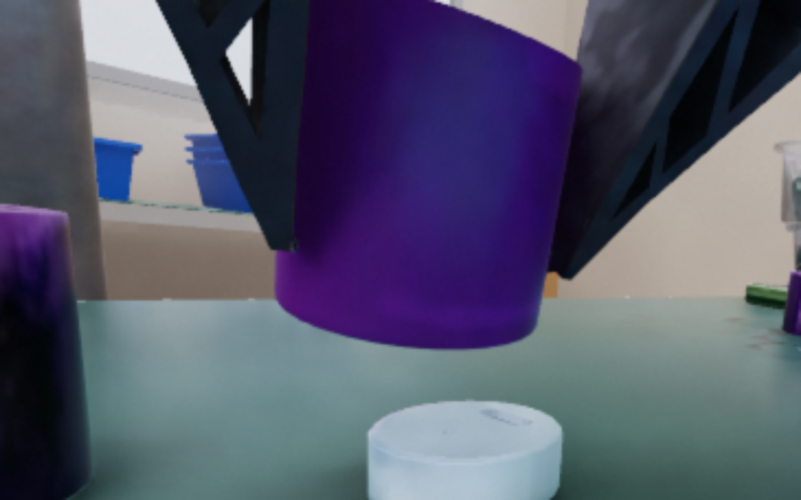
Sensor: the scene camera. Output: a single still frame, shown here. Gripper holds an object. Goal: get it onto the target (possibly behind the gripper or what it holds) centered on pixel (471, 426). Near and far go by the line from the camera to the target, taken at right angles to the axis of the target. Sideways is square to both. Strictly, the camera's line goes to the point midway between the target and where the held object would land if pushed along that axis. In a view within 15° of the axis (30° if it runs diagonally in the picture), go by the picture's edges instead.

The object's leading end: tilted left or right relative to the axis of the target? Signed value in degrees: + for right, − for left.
-5
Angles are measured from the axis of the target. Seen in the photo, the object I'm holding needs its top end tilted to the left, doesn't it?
Yes
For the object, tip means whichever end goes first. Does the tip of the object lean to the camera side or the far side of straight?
It leans to the far side, by 10°.
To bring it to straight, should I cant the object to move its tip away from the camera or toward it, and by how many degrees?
Tip toward the camera, 10°
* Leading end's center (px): (419, 306)
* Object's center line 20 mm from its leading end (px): (438, 130)
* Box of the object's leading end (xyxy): [275, 271, 536, 351]
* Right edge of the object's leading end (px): (536, 321)
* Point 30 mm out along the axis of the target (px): (480, 183)
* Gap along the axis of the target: 15 mm
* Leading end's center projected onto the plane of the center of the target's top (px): (416, 426)
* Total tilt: 11°
